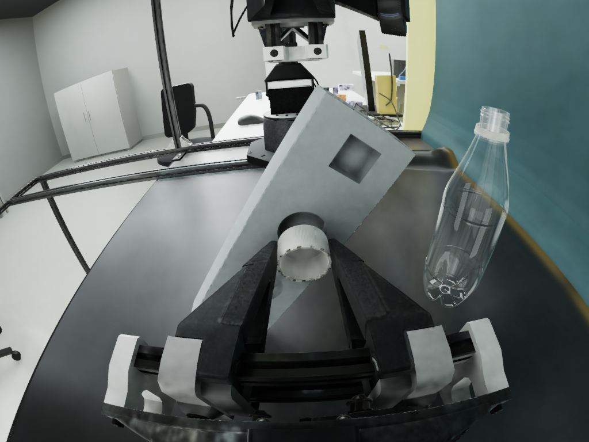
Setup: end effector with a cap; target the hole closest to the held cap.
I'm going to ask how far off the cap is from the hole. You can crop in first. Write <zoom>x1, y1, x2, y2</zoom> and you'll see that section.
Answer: <zoom>250, 180, 350, 280</zoom>
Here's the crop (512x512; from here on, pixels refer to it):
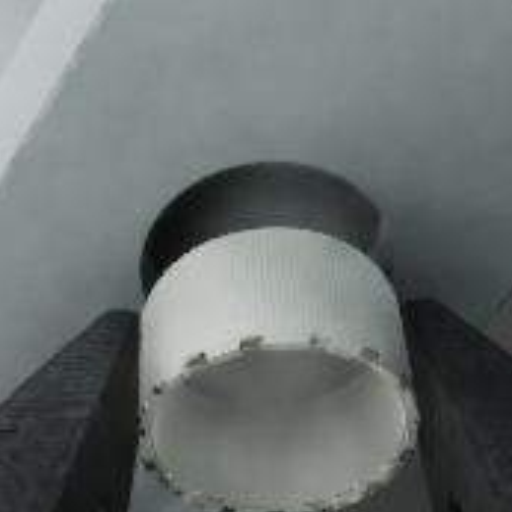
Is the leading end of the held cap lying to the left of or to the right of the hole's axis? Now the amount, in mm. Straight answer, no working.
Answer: 0.5 mm left
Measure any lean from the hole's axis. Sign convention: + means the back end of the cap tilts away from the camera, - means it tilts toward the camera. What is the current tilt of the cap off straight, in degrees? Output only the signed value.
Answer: +7
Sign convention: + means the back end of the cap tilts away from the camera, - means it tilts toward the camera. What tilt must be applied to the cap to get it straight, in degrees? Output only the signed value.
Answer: -7
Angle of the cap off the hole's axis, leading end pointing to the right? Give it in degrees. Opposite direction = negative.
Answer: 1
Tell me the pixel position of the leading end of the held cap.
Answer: (269, 317)
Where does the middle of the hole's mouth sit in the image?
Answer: (267, 269)
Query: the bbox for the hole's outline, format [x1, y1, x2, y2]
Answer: [140, 161, 394, 365]
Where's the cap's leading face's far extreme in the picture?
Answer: (280, 400)
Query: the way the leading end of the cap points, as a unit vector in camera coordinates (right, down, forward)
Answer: [-0.04, -0.66, 0.75]
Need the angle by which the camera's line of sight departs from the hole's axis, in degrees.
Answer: 37
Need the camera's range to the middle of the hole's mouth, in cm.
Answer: 17.5 cm
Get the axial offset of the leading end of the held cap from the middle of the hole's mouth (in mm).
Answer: 9.3
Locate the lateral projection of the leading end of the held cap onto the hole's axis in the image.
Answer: (273, 316)
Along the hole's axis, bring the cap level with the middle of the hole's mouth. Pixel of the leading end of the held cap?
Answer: (263, 270)
